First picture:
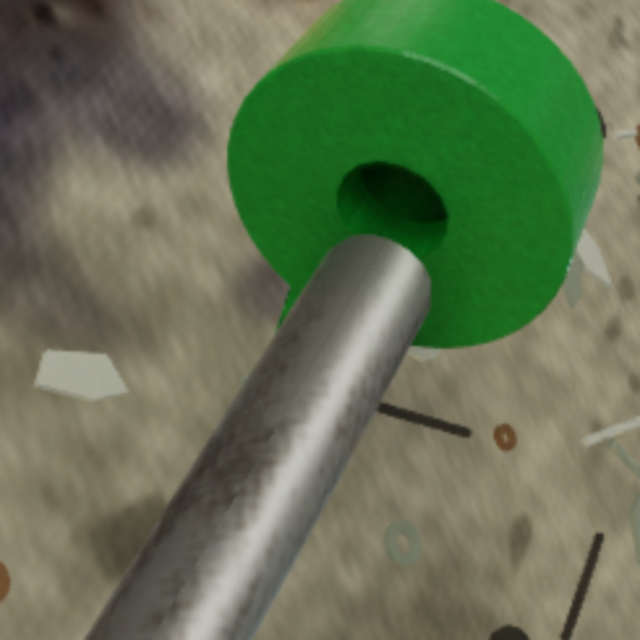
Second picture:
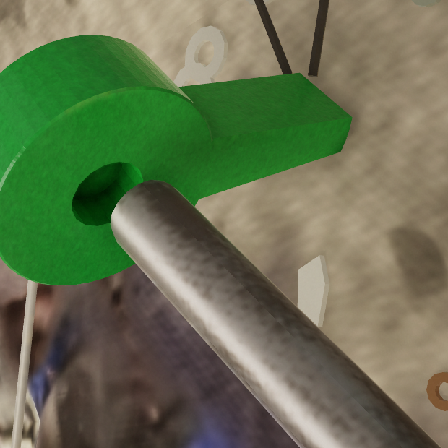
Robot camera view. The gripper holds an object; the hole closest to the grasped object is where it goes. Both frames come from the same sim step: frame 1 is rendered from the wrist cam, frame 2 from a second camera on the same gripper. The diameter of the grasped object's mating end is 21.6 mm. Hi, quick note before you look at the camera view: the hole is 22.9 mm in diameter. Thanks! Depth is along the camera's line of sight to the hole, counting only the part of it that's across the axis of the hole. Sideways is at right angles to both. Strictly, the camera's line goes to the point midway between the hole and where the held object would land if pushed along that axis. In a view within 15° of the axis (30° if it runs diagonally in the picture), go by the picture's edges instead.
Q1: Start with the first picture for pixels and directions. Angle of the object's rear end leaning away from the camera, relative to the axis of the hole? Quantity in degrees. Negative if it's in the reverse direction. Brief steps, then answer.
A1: If it were straight, the object would be seen about 45° from end-on
It's seen about 51° from end-on
Its rear end leans 51 - 45 = 6° further from the camera, so its leading end points nearer to the camera
Answer: 6

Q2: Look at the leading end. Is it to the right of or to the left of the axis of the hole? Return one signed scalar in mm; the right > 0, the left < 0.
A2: 4.6

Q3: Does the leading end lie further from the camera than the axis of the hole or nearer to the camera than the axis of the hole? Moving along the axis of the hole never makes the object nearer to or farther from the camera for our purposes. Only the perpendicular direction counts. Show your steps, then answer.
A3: The first picture: leading end at (382, 274), hole at (391, 211)
The second picture: leading end at (140, 209), hole at (107, 194)
Let g be the gap along the axis, d the offset away from the first picture's camera, and s the offset to the right in the first picture
s ≈ 4.6 mm
In the first picture it looks 11.0 mm out along the axis: 0.66 g + 0.75 d - 0.01 s = 11.0
In the second picture it looks 4.9 mm across the axis (right is positive): 0.83 d + 0.55 s = 4.9
Solving: g = 13.5 mm, d = 2.9 mm
Answer: further

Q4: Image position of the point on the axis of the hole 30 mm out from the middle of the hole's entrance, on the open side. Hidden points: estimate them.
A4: (332, 308)

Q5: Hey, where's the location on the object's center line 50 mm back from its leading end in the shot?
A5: (261, 482)

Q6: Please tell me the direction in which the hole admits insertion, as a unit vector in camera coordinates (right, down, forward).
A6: [0.40, -0.69, 0.60]

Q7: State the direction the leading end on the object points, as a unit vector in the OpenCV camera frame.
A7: [0.43, -0.74, 0.51]

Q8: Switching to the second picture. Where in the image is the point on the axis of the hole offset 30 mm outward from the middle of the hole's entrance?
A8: (158, 262)

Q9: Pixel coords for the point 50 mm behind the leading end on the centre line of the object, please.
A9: (256, 330)

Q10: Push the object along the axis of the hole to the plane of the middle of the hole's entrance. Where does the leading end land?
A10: (118, 180)

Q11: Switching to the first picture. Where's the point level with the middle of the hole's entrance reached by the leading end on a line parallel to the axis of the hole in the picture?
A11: (406, 232)
